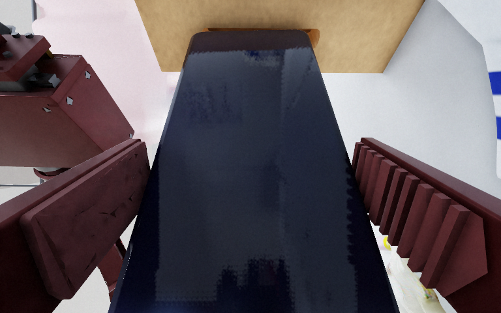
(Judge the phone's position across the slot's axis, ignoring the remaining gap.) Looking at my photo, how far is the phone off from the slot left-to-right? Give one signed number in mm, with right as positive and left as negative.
-7 mm
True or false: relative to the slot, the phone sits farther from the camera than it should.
False
